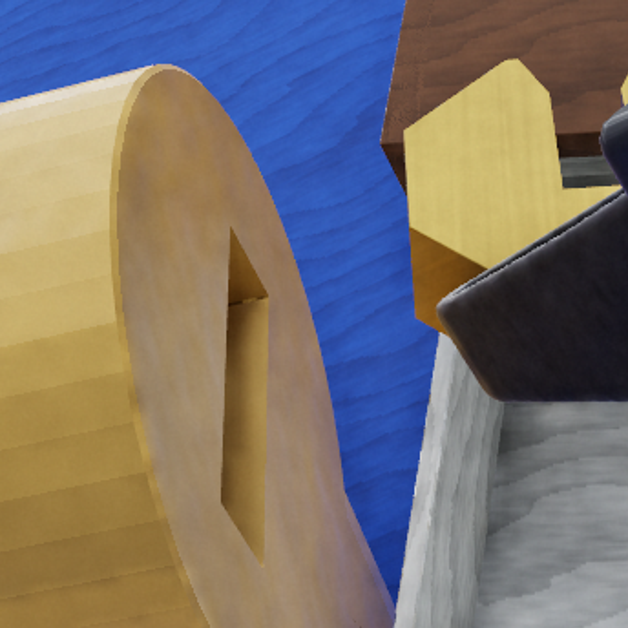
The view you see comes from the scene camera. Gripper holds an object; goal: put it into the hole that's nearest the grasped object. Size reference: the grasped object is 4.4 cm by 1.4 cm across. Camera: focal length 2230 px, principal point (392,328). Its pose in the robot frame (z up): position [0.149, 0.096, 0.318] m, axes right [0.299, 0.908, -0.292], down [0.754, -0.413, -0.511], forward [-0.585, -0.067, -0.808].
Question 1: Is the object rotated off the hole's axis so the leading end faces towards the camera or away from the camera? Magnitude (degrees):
11.3 deg towards

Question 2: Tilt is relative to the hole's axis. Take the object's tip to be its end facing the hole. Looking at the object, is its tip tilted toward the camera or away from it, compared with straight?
toward

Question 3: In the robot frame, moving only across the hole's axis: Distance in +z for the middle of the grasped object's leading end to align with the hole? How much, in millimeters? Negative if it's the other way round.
-25.4

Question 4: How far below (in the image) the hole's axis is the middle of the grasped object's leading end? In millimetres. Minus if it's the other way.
-15.9

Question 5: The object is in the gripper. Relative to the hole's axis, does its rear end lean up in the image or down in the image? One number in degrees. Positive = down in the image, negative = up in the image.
+8.6

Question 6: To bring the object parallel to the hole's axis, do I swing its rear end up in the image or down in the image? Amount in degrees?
8.6 deg up

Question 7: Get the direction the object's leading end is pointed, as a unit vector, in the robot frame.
[-0.26, -0.93, 0.24]
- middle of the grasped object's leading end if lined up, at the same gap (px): (467,344)

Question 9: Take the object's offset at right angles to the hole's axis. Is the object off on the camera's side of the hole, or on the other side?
the camera's side

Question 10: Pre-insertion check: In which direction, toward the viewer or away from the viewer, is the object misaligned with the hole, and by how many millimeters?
Toward the viewer, 20.0 mm

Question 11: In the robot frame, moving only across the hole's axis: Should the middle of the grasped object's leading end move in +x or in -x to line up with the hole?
+x
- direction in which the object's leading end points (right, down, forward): [-1.00, 0.07, 0.02]

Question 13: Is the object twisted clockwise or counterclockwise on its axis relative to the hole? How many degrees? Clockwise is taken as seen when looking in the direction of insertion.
8.0 deg clockwise
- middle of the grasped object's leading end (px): (409,223)
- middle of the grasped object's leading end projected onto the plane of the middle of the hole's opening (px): (172,277)
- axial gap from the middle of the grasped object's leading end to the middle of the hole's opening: 29.6 mm
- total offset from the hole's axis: 25.5 mm
